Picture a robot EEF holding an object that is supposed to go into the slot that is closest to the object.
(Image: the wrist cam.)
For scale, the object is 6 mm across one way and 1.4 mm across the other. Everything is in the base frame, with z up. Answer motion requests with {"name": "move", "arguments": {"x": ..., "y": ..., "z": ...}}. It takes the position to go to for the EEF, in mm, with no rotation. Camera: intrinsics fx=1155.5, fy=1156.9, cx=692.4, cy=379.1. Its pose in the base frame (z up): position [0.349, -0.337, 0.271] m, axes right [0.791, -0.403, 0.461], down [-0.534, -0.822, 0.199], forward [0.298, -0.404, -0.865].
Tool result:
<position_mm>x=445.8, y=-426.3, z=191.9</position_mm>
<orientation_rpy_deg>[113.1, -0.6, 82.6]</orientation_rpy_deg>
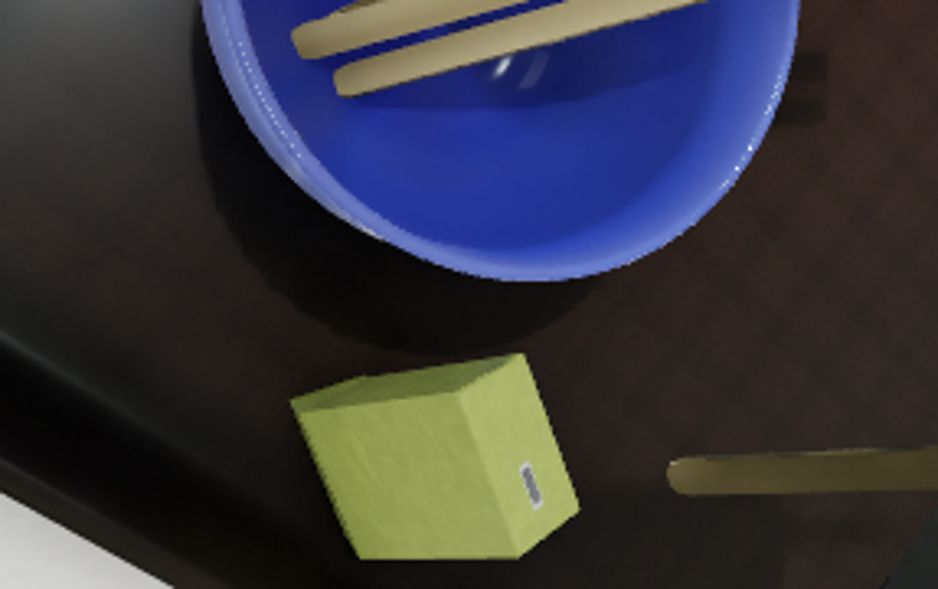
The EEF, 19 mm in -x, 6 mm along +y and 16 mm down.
{"name": "move", "arguments": {"x": 426.8, "y": -420.3, "z": 175.9}}
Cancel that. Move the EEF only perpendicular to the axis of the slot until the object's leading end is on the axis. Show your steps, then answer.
Now at x=445.8, y=-426.3, z=191.9
Move by x=1.2, y=-1.1, z=-0.7
x: 445.8 + 1.2 = 447.0
y: -426.3 - 1.1 = -427.4
z: 191.9 - 0.7 = 191.2
So: {"name": "move", "arguments": {"x": 447.0, "y": -427.4, "z": 191.2}}
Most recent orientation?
[113.1, -0.6, 82.6]
